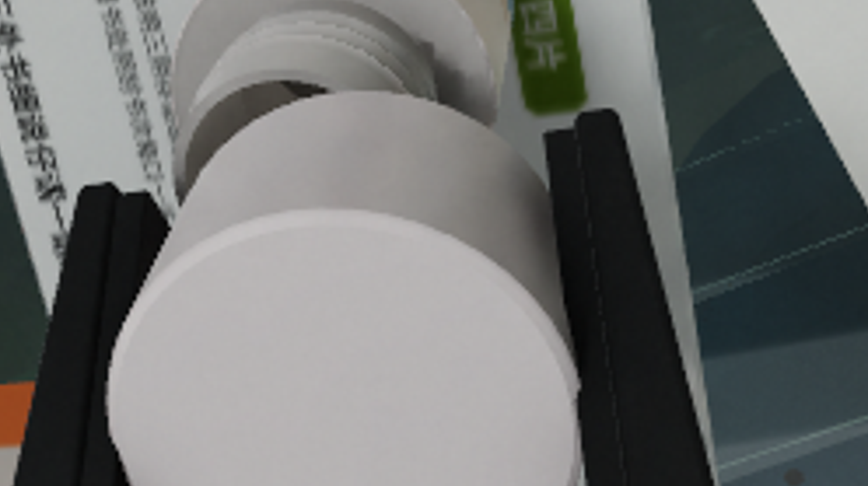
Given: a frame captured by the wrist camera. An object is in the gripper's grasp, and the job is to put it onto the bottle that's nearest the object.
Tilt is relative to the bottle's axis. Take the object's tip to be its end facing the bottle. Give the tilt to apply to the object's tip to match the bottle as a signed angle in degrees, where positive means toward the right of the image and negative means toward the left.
+3°
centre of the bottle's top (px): x=291, y=183
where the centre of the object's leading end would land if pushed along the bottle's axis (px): x=383, y=238
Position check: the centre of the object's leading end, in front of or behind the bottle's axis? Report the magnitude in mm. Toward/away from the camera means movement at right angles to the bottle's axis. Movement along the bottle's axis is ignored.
2.2 mm behind
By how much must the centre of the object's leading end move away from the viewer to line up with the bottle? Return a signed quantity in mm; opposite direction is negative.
-2.2
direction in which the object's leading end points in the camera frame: [0.10, -0.32, 0.94]
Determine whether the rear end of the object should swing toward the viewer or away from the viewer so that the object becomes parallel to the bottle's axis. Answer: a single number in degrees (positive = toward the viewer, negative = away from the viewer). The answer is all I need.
-1
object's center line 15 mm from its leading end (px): x=356, y=356
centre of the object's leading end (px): x=372, y=275
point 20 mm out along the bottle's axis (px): x=248, y=276
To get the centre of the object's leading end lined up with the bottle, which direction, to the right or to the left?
left
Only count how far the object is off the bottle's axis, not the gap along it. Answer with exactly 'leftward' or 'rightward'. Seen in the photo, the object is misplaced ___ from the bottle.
rightward
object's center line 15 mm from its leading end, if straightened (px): x=347, y=356
